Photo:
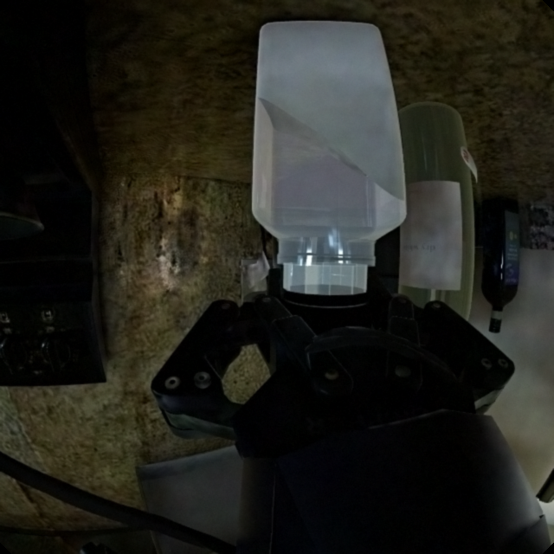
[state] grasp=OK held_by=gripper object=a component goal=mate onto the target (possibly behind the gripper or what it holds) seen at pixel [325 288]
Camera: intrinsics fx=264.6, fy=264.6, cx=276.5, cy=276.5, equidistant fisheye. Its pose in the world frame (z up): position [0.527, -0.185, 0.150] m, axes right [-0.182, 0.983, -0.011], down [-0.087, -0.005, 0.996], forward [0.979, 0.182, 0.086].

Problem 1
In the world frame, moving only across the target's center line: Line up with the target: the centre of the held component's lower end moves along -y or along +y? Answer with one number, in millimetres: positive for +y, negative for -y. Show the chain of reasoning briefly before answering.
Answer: Move right ≈ -0.7 mm, along [-0.36, 0.93, 0.00]
Move to the far side ≈ -0.4 mm, along [0.93, 0.36, 0.00]
y: -0.7 × 0.93 + -0.4 × 0.36 = -0.8 mm
=> -0.8
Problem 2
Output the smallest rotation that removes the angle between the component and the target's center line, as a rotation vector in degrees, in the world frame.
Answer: [1, -3, 0]
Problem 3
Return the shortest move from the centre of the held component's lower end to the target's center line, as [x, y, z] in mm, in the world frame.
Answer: [-0.1, -0.8, 0.0]
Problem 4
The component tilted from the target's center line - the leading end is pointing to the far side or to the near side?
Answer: Near side
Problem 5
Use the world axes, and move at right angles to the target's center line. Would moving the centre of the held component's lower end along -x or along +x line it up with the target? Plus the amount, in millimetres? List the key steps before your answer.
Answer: Move right ≈ -0.7 mm, along [-0.36, 0.93, 0.00]
Move to the far side ≈ -0.4 mm, along [0.93, 0.36, 0.00]
x: -0.7 × -0.36 + -0.4 × 0.93 = -0.1 mm
=> -x, 0.1 mm
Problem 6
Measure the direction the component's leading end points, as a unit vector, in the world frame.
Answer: [-0.05, -0.02, -1.00]
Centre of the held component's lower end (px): (326, 296)
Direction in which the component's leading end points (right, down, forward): [0.00, -0.99, -0.14]
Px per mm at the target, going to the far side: 0.2
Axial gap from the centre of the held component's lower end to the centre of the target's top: 4.4 mm
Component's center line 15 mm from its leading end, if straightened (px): (325, 321)
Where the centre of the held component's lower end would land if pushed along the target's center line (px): (326, 288)
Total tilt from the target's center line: 3 degrees
